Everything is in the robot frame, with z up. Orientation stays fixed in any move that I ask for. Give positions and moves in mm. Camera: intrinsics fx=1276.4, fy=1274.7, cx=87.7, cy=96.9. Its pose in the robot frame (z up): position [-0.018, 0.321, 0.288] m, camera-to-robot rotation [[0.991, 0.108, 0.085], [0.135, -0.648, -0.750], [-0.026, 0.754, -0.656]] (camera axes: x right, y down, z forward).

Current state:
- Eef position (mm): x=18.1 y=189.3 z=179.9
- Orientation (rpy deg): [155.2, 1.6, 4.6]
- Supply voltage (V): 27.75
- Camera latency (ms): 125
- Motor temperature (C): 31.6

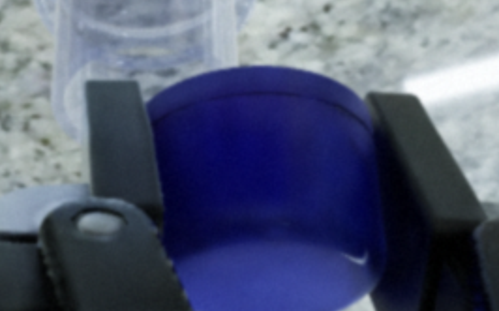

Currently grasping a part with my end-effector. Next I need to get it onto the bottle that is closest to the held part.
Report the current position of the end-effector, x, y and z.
x=18.1 y=189.3 z=179.9
